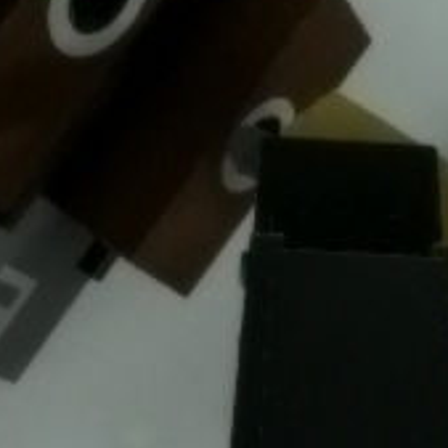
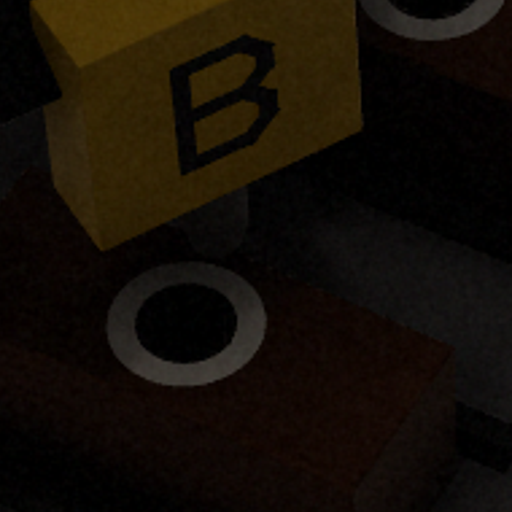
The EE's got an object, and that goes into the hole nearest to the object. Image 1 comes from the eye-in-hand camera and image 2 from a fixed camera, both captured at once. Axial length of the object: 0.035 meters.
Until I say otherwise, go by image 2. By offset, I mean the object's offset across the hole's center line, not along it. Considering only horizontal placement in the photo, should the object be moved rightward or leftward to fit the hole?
It should be moved leftward.
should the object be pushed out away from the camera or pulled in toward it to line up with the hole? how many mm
pulled in toward the camera, 7.8 mm
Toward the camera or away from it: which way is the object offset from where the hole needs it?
Away
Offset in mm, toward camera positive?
-7.8 mm
